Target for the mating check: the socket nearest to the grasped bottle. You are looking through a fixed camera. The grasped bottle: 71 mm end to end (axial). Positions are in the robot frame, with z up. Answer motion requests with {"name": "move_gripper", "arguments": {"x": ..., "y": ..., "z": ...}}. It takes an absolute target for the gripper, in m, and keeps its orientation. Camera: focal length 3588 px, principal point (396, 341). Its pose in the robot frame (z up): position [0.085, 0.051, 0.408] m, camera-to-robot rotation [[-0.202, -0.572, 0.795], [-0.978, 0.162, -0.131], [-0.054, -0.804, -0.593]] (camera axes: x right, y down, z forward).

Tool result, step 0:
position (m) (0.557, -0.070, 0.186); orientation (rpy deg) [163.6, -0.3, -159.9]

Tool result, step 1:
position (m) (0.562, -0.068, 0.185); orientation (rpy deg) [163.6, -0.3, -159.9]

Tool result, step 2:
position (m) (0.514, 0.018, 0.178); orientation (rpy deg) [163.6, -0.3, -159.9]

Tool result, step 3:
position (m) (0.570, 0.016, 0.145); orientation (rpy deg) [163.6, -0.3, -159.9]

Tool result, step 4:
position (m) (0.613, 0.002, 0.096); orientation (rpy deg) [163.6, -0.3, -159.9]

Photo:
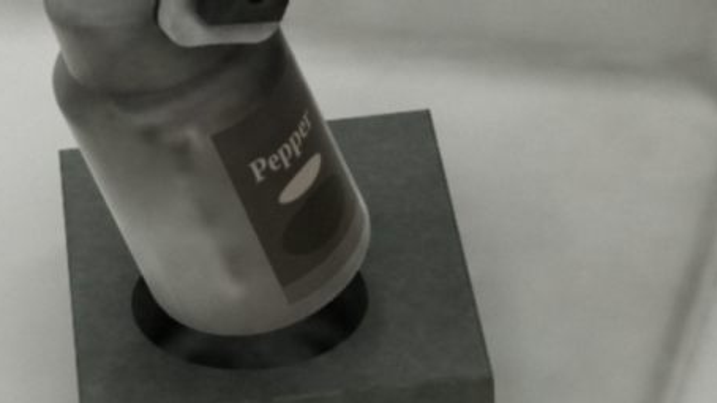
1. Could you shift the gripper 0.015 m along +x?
{"name": "move_gripper", "arguments": {"x": 0.628, "y": 0.002, "z": 0.096}}
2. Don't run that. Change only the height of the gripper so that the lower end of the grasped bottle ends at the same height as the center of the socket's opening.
{"name": "move_gripper", "arguments": {"x": 0.613, "y": 0.002, "z": 0.088}}
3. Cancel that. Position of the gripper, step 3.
(0.570, 0.016, 0.145)
